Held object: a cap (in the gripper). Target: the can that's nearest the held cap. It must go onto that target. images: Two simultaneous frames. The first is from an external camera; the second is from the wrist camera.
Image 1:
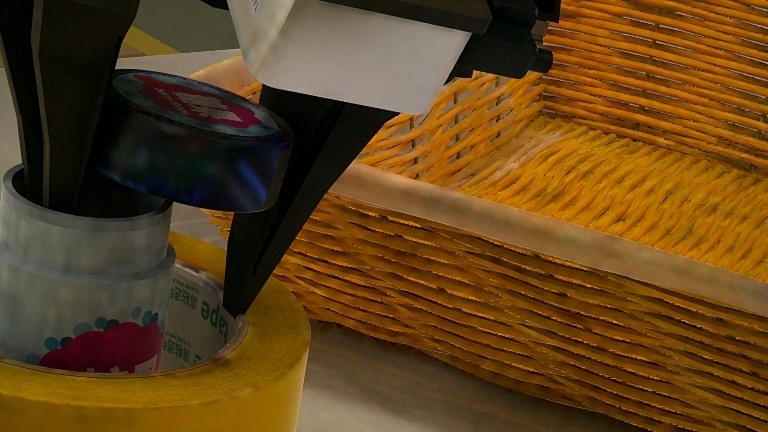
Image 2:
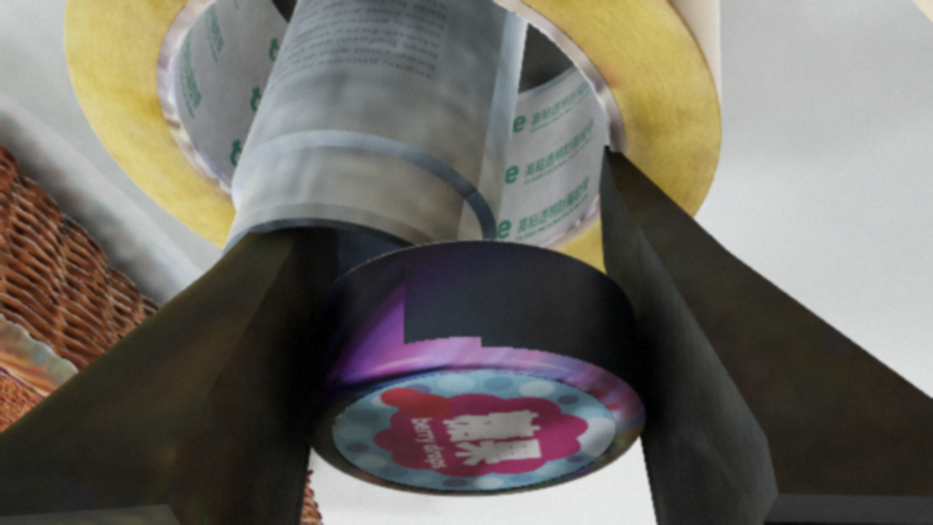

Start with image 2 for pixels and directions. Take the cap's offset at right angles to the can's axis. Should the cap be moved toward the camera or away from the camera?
away from the camera

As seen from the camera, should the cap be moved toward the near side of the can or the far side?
far

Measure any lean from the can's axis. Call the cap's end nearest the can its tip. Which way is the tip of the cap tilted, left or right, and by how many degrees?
Left, 9 degrees

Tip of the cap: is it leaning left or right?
Left.

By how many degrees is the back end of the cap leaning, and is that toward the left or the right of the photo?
9°, toward the right.

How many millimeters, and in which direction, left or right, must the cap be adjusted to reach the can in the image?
20.3 mm, left

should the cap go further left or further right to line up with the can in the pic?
further left

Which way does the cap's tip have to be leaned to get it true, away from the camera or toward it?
Toward
